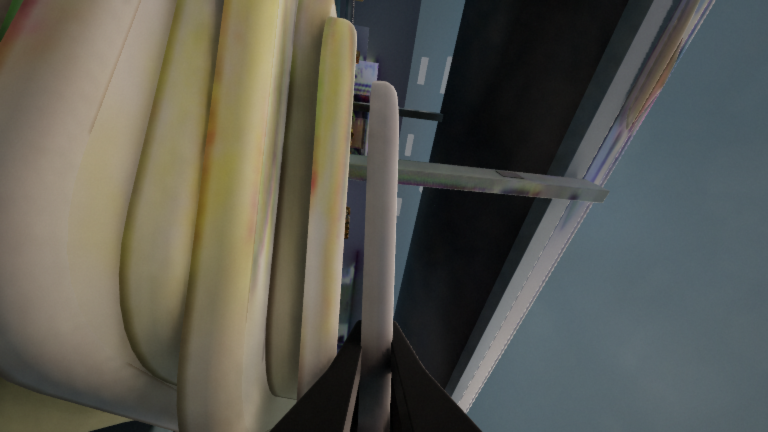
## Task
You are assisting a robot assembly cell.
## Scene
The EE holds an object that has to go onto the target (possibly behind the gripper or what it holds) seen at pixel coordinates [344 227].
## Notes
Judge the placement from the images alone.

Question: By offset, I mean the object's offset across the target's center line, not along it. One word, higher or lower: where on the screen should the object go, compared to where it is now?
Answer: higher

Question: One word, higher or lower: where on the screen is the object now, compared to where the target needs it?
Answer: lower

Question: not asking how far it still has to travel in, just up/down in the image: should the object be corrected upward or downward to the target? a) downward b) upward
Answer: b

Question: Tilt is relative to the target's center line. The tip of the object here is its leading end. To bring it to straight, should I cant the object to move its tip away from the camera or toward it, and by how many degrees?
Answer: Tip toward the camera, 7°

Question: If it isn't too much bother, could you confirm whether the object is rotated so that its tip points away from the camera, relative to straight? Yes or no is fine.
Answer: Yes
